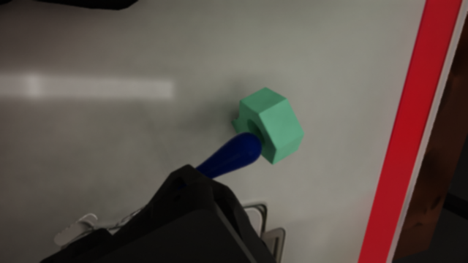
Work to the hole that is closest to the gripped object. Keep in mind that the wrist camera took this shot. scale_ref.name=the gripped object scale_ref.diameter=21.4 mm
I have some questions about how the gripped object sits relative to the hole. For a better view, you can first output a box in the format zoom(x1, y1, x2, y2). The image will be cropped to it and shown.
zoom(130, 40, 320, 230)
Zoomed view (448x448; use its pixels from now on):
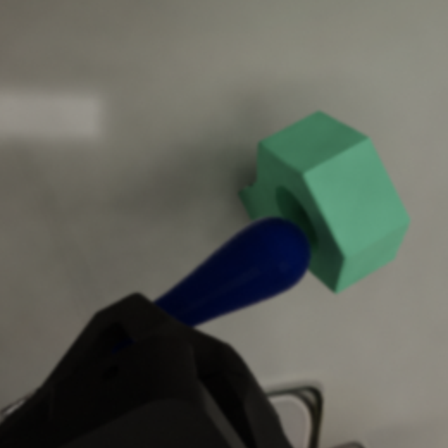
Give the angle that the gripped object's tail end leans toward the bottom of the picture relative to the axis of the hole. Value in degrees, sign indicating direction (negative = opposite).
1.2
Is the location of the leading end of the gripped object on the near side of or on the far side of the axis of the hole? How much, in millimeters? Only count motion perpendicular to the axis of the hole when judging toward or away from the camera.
near side, 11.0 mm
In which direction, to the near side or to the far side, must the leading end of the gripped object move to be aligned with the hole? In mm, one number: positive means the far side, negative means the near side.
11.0
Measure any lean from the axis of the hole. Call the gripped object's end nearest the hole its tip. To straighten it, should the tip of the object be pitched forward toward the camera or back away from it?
The tip should be pitched back away from the camera.
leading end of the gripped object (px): [305, 234]
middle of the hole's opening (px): [296, 219]
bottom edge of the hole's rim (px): [315, 253]
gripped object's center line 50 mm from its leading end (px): [150, 327]
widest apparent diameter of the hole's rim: 77 px
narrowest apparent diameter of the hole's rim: 23 px
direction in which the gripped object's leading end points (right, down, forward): [0.86, -0.51, 0.03]
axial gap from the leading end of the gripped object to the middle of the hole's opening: 3.3 mm
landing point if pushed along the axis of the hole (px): [315, 228]
